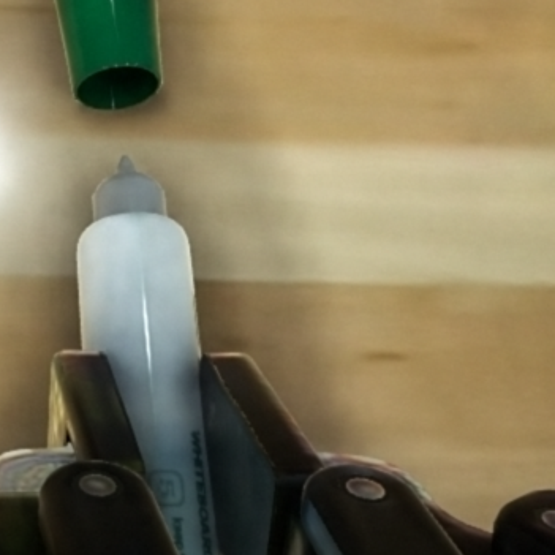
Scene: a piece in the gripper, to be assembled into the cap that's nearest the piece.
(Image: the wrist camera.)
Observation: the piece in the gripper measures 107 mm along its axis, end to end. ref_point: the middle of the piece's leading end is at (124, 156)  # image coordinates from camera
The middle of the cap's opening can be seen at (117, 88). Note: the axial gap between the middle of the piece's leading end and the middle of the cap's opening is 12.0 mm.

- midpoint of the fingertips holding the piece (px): (145, 411)
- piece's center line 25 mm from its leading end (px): (135, 291)
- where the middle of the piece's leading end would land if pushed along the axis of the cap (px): (116, 94)
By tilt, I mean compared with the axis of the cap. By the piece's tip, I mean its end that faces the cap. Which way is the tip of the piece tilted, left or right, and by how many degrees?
Right, 2 degrees
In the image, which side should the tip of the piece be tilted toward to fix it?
Left
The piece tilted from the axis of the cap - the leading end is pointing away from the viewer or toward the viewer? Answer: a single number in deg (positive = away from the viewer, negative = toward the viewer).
6
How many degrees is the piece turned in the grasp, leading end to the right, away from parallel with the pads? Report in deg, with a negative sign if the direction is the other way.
0
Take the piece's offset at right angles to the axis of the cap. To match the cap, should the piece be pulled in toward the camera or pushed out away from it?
Pulled in
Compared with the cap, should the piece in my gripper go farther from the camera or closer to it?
It should go closer to the camera.
